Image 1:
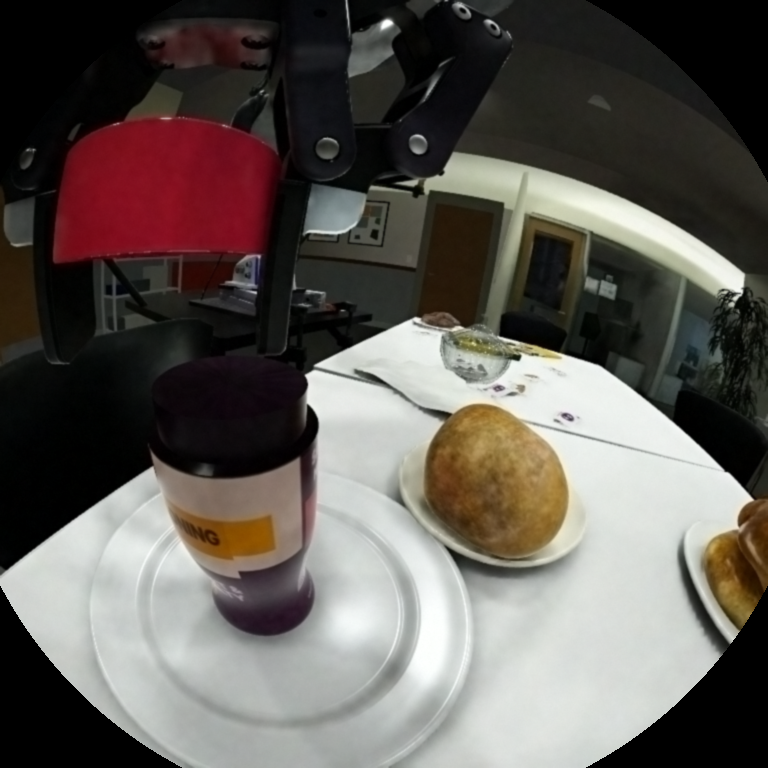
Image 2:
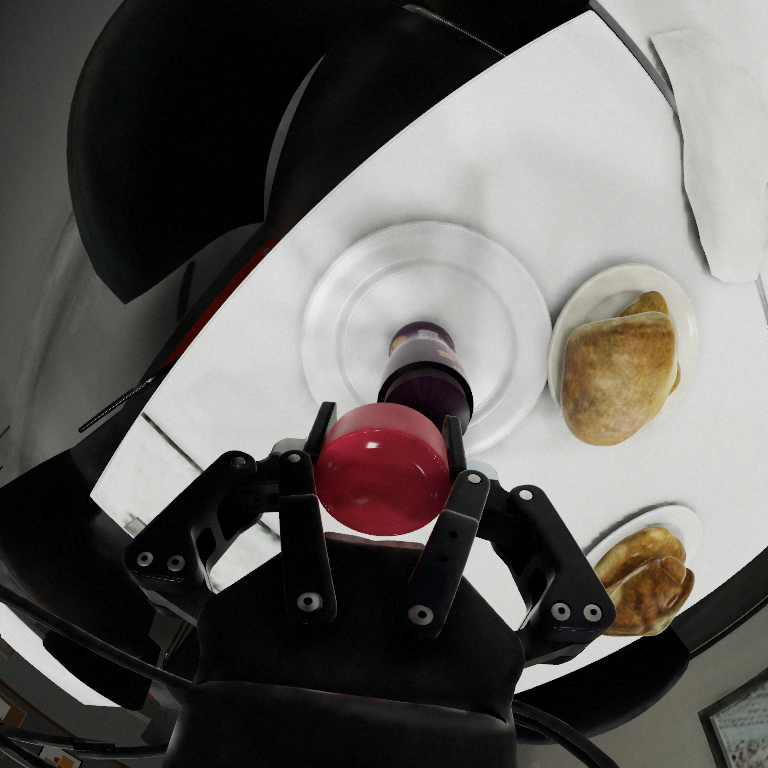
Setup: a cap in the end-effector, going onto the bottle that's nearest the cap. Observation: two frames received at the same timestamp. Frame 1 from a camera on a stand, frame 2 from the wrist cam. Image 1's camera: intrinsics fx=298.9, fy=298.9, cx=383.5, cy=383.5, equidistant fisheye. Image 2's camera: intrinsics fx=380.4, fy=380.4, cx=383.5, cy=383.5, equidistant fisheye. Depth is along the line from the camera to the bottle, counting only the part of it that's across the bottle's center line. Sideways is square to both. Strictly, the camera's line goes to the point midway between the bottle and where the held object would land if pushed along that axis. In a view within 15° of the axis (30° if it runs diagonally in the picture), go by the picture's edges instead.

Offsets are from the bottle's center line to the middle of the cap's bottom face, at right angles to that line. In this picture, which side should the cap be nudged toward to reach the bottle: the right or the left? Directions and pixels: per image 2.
It should be nudged toward the right.

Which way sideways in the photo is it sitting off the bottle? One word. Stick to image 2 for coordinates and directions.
left

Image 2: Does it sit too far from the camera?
Yes.
